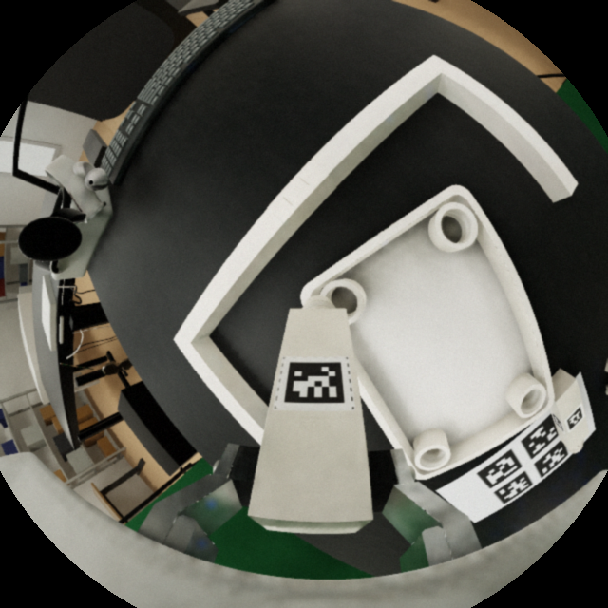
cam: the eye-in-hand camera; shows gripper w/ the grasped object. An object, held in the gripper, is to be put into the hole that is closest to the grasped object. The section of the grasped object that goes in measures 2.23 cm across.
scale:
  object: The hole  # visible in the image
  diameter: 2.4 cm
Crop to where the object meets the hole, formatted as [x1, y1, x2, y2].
[220, 240, 370, 390]
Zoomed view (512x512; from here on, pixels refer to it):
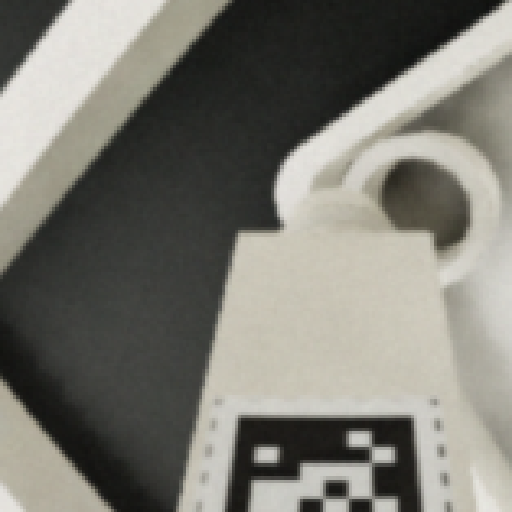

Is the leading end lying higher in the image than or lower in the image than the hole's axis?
lower

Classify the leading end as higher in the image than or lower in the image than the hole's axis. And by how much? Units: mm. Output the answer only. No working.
lower, 2 mm

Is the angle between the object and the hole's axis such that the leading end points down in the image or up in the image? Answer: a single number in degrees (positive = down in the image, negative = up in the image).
-21

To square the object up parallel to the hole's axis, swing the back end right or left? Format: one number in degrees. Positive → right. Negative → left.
-14
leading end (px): (336, 231)
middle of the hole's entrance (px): (413, 216)
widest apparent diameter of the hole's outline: 119 px
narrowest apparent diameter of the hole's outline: 114 px
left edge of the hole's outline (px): (355, 214)
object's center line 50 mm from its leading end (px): (333, 410)
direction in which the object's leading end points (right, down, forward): [0.06, -0.48, 0.87]

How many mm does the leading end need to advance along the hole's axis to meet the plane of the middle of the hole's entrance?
Can't tell exactly from nearly end-on: roughly 12 to 30 mm. A side view would settle it.
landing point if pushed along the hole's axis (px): (356, 221)
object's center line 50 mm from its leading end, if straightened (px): (237, 285)
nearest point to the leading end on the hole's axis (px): (399, 226)
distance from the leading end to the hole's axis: 12 mm
